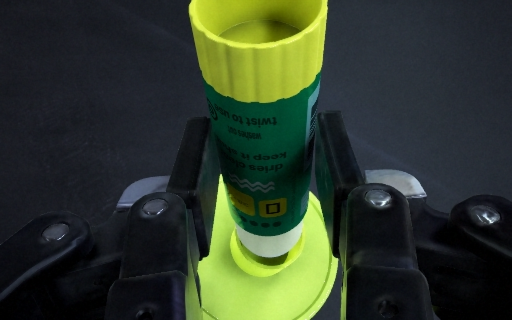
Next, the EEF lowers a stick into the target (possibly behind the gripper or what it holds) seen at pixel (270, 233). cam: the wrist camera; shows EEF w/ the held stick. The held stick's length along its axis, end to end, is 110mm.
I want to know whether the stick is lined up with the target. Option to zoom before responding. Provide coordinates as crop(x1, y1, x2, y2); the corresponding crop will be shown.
crop(200, 60, 430, 290)
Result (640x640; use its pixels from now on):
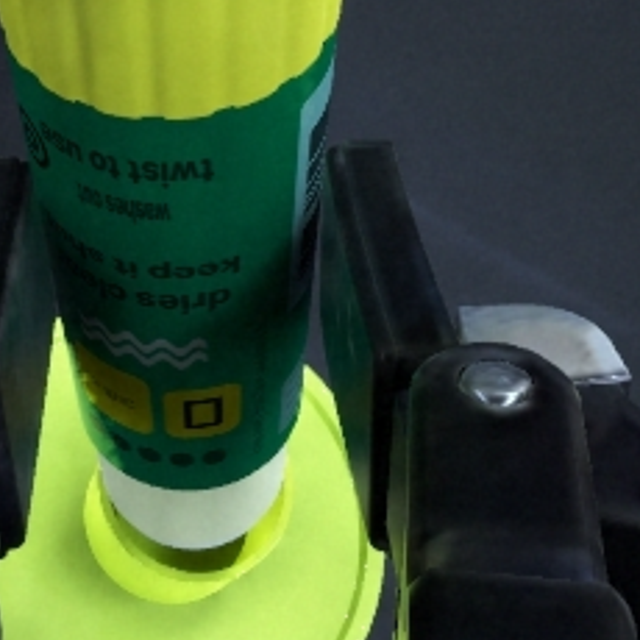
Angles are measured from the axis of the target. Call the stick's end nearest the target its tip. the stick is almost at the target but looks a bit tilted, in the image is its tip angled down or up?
its tip is angled down.
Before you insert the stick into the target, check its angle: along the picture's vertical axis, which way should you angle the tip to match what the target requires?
Up
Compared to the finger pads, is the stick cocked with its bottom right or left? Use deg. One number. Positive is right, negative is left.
-1
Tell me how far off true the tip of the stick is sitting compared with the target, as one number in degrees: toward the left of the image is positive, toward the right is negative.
-10°
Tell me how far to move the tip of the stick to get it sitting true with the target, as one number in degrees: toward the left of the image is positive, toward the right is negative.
10°
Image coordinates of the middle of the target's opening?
[197, 481]
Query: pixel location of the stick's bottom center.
[193, 473]
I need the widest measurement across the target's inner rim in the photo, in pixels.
181 px
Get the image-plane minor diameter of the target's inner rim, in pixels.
172 px
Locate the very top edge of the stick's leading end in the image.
[193, 401]
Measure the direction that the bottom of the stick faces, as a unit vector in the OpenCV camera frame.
[0.05, 0.58, 0.81]
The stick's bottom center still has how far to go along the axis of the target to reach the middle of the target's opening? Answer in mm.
6.3 mm
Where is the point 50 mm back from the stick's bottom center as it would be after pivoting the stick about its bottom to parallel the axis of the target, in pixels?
[264, 377]
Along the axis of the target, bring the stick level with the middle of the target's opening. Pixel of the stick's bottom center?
[187, 482]
